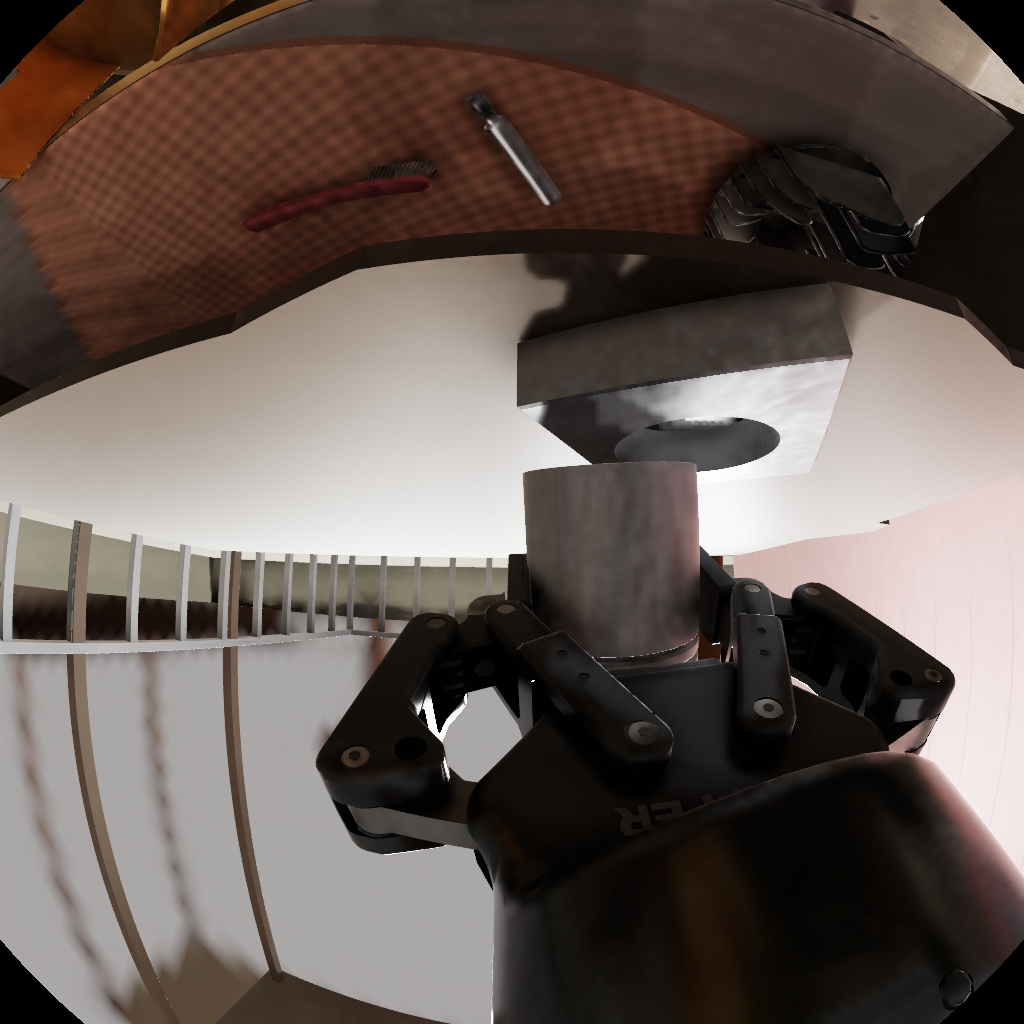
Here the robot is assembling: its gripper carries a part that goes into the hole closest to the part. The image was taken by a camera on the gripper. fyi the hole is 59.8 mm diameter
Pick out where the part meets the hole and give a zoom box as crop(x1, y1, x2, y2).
crop(210, 220, 800, 810)
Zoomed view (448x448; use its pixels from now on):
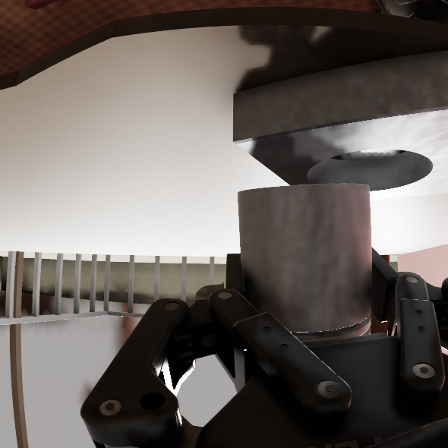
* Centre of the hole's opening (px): [370, 174]
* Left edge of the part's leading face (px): [239, 192]
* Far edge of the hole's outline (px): [366, 191]
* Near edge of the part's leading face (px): [294, 185]
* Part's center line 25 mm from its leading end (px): [305, 245]
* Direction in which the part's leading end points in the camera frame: [-0.05, -1.00, -0.03]
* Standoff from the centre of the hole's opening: 8 mm
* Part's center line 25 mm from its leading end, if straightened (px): [304, 245]
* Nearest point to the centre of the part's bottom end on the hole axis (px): [371, 190]
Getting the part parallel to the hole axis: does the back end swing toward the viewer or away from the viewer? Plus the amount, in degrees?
13° toward
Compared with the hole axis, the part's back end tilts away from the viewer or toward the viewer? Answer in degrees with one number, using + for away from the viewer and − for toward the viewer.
13
